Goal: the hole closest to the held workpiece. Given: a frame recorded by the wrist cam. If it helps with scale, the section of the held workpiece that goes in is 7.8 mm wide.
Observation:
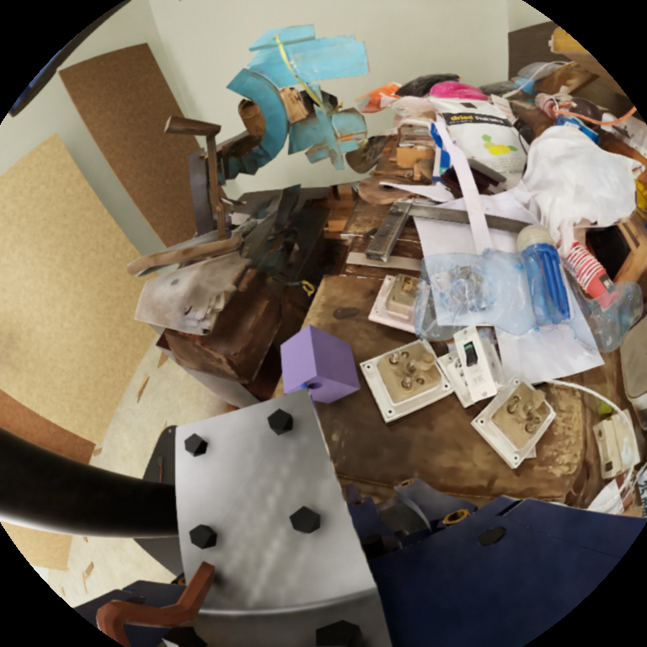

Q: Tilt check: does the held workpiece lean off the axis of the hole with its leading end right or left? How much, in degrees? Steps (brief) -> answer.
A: Leading end at (303, 384)
10 mm back along its center line: (306, 395)
If it were straight, that would be at (304, 396)
The difference has a component of 1.7 px right
At about 1.32 px/mm, that's 1.7 / 1.32 = 1.3 mm
Its back end leans asin(1.3 / 10) = 7° that way, so its leading end points left
So: left, 7°
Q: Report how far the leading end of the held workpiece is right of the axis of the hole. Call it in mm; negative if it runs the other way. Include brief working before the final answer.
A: Leading end at (303, 384), hole at (315, 386)
Gap along the axis ≈ 1.8 mm
Pushed straight in, it lands at (303, 382)
Its miss has a component of 11.5 px left
Scale that way ≈ 1.25 px/mm
Offset = 11.5 / 1.25 = 9.2 mm
So: -9.2
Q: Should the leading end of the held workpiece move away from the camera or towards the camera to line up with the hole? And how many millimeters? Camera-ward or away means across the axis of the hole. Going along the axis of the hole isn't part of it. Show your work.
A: Leading end at (303, 384), hole at (315, 386)
Gap along the axis ≈ 1.8 mm
Pushed straight in, it lands at (303, 382)
Its miss has a component of 4.6 px towards the camera
Scale that way ≈ 0.51 px/mm
Offset = 4.6 / 0.51 = 9.0 mm
So: away, 9.0 mm
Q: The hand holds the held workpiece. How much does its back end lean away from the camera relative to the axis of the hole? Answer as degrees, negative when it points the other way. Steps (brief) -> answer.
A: If it were straight, the held workpiece would be seen about 66° from end-on
It's seen about 54° from end-on
Its back end leans 66 - 54 = 12° towards the camera, so its leading end points away from the camera
So: -12
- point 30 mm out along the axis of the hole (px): (320, 420)
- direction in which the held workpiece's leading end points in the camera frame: [-0.27, -0.62, 0.74]
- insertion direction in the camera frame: [-0.14, -0.79, 0.60]
